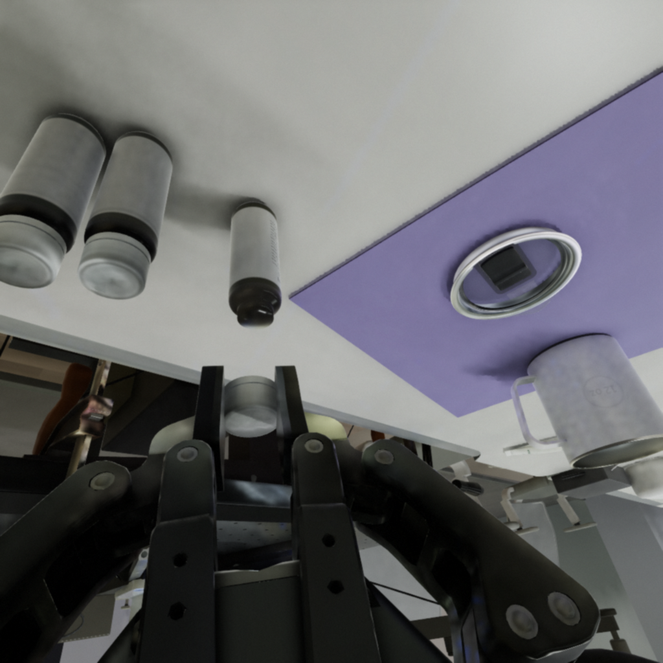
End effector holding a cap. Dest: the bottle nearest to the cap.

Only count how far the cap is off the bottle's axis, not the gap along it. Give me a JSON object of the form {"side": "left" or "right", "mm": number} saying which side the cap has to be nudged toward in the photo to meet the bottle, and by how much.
{"side": "right", "mm": 2.1}
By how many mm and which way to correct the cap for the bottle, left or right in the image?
2.1 mm right
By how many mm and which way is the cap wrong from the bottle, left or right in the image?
2.1 mm left
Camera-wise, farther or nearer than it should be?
Nearer
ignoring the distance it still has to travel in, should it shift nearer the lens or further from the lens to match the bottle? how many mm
further from the lens, 3.8 mm
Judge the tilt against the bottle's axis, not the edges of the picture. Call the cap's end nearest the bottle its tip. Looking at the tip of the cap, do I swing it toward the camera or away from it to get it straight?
Toward
